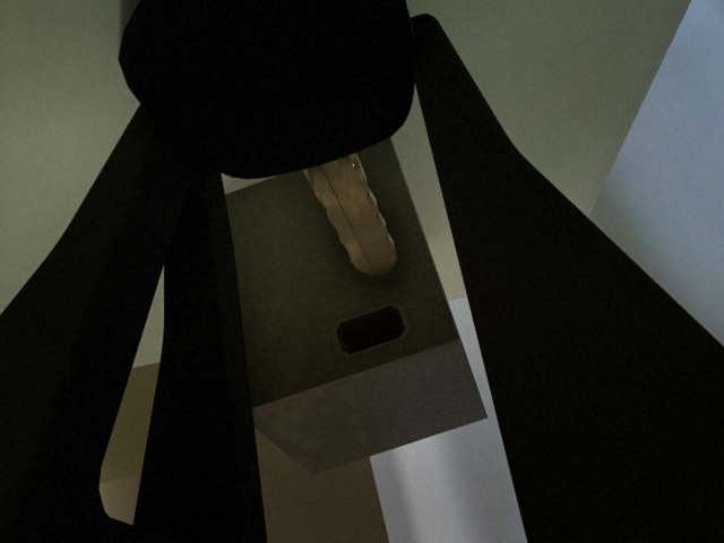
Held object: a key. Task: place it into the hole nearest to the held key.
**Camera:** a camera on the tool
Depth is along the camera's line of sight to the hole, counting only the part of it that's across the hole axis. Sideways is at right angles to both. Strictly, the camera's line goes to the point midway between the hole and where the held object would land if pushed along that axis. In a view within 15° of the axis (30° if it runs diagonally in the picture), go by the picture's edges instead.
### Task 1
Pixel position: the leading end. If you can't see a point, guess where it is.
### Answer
(381, 271)
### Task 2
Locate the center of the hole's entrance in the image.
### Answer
(370, 329)
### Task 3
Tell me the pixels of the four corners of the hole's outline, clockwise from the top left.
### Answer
(334, 325), (397, 303), (406, 334), (343, 356)
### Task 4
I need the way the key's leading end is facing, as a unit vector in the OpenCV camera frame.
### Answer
[0.24, 0.47, 0.85]
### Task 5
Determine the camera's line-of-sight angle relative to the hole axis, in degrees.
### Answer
26.0°
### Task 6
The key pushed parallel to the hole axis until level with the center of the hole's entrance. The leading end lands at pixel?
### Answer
(383, 275)
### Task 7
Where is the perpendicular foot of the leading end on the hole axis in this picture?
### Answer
(368, 326)
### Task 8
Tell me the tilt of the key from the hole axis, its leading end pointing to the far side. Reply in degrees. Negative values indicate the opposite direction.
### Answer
-2.1
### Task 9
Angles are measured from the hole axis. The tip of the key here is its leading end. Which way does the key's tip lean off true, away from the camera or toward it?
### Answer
Toward
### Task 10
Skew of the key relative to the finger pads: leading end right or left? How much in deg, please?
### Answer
Right, 0.6°
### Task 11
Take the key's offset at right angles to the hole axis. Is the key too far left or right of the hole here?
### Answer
right
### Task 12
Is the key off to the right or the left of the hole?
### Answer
It's off to the right.
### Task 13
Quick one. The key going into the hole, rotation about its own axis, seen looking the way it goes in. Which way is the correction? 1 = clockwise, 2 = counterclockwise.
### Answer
2
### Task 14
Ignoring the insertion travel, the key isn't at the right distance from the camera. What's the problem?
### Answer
It's too far from the camera.
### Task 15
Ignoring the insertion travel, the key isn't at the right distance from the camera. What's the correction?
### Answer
Bring it closer to the camera.
